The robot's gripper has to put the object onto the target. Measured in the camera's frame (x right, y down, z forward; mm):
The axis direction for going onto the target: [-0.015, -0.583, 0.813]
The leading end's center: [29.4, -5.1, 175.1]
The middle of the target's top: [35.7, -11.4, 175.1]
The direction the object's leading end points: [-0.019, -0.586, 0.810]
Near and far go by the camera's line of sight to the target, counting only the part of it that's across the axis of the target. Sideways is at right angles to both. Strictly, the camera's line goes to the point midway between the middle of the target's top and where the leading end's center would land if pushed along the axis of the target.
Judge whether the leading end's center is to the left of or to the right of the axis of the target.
left
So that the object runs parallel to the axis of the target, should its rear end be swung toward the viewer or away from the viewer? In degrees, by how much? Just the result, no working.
0.3° toward
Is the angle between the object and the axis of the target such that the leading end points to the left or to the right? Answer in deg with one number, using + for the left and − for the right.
0.1
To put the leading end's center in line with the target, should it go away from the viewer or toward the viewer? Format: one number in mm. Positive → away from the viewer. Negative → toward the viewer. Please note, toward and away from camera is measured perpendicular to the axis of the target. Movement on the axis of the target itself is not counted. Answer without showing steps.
-2.6
